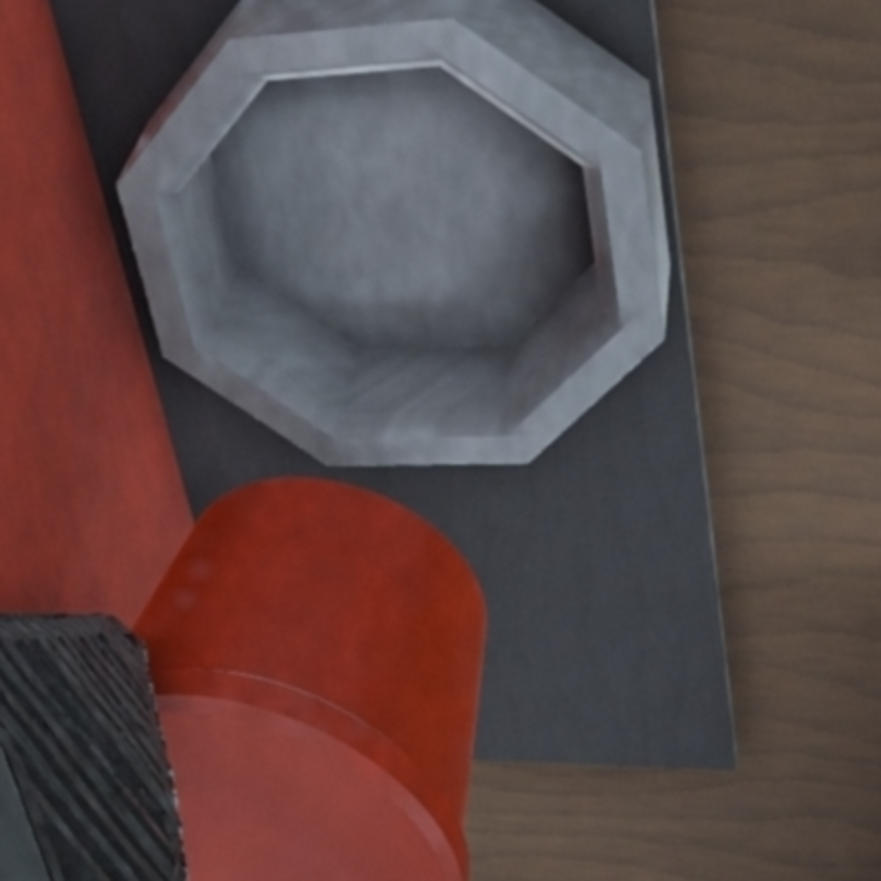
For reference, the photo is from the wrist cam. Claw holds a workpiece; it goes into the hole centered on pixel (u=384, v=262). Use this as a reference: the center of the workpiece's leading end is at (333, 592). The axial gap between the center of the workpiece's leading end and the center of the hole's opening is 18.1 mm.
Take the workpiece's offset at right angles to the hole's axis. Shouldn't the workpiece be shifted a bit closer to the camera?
Yes

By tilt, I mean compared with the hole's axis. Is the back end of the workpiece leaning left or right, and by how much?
Left, 3°

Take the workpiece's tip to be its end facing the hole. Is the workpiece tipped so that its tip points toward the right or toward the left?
Its tip points toward the right.

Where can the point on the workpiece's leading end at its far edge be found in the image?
(306, 689)

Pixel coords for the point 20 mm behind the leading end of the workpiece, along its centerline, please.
(282, 740)

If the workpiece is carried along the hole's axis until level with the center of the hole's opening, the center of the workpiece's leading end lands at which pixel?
(362, 480)
